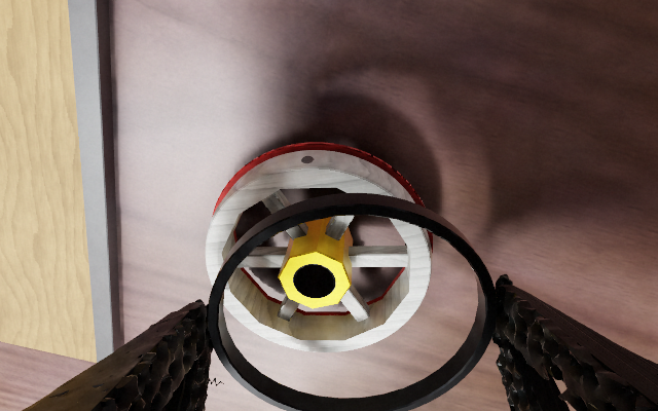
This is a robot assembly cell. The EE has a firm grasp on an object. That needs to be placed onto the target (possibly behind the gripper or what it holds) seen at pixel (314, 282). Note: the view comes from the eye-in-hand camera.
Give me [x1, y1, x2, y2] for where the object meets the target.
[200, 11, 600, 411]
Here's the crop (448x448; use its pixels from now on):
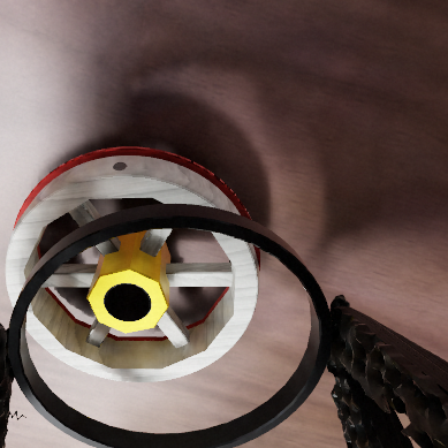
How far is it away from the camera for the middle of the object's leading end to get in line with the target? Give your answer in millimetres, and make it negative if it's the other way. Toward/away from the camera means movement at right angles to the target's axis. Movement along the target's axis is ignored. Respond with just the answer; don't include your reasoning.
-4
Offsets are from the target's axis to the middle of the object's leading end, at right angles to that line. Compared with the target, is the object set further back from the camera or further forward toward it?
Further back
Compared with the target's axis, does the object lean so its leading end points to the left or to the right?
Left
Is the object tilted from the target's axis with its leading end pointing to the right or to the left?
Left
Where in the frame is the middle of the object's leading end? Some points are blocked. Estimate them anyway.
(168,340)
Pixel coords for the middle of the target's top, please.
(127,303)
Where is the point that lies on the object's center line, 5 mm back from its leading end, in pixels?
(169,356)
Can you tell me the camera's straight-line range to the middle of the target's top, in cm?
10.5 cm
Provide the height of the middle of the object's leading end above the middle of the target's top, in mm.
7
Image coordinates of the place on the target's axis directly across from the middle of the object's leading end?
(124,321)
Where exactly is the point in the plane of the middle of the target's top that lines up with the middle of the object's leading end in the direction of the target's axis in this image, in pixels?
(168,321)
